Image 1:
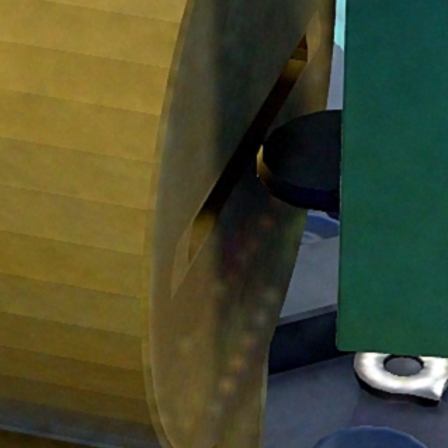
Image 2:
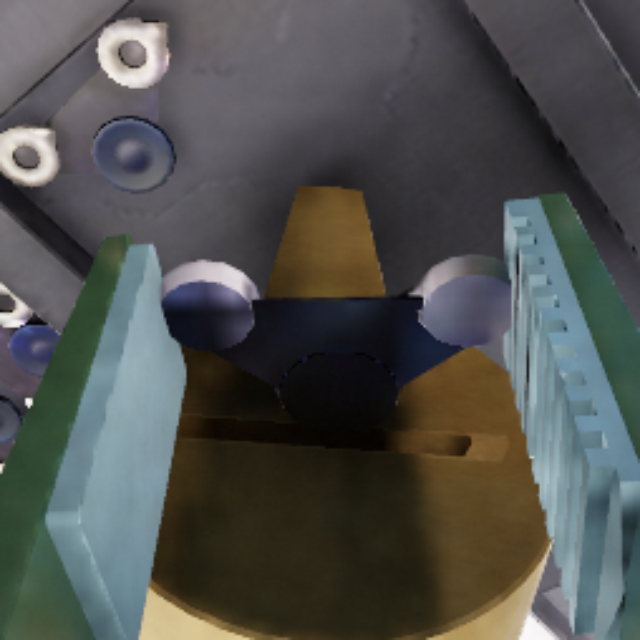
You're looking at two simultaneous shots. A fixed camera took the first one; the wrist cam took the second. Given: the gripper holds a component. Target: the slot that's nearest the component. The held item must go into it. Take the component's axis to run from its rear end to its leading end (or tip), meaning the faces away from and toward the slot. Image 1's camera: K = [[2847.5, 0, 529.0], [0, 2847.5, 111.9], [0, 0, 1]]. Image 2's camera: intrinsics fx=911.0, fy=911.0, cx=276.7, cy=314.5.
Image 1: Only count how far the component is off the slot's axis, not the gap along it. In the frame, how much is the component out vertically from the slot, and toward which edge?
1 mm, toward the bottom edge

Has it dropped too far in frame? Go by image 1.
Yes

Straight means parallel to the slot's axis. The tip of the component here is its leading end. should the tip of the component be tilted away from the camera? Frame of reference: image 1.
yes

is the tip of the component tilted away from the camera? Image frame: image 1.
no

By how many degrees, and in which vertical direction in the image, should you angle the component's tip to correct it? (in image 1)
6.0° up

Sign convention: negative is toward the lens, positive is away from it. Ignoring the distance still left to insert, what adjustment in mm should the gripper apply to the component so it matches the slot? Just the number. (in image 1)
2
